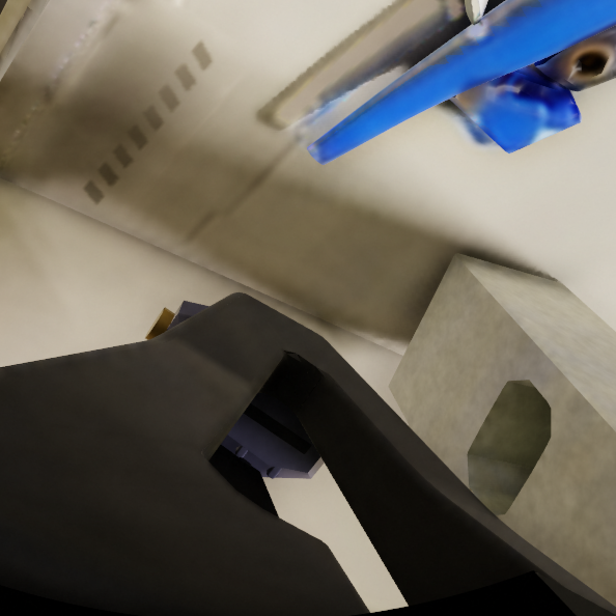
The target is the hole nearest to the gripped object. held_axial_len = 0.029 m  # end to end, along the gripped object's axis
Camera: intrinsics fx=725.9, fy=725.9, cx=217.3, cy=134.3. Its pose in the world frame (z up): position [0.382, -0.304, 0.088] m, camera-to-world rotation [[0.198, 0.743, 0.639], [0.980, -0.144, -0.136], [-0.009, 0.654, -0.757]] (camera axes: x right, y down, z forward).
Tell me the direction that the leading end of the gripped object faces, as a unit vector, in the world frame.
[0.58, 0.73, 0.36]
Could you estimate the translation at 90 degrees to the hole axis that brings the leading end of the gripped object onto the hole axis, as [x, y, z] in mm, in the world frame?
[-1.8, 1.2, -3.9]
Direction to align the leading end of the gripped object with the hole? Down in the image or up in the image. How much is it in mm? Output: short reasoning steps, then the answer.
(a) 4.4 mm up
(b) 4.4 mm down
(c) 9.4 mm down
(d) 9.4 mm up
Leading end at (332, 443), hole at (506, 445)
Gap along the axis ≈ 27.6 mm
Pushed straight in, it lands at (505, 479)
Its miss has a component of 33.3 px down in the image
Scale that way ≈ 7.49 px/mm
Offset = 33.3 / 7.49 = 4.4 mm
=> a
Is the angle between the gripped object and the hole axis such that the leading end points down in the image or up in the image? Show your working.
Leading end at (332, 443)
20 mm back along its center line: (208, 358)
If it were straight, that would be at (191, 414)
The difference has a component of 57.6 px up in the image
At about 8.12 px/mm, that's 57.6 / 8.12 = 7.1 mm
Its rear end leans asin(7.1 / 20) = 21° that way, so its leading end points down in the image
=> Down
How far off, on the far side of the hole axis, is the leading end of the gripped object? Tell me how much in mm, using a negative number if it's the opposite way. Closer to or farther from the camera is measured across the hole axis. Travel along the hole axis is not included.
-0.2
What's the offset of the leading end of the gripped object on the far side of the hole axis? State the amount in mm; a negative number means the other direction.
-0.2
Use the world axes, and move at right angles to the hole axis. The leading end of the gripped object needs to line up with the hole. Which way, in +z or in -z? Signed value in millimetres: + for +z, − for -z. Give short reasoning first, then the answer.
Move down in the image ≈ -4.4 mm, along [0.43, -0.28, 0.86]
Move away from the camera ≈ 0.2 mm, along [0.72, -0.47, -0.51]
z: -4.4 × 0.86 + 0.2 × -0.51 = -3.9 mm
=> -3.9
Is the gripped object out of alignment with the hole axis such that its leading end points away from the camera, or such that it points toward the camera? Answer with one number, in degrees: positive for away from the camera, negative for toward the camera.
-7
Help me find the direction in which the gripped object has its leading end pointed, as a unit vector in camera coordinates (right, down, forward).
[0.83, 0.56, -0.01]
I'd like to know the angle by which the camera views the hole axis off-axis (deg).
51°
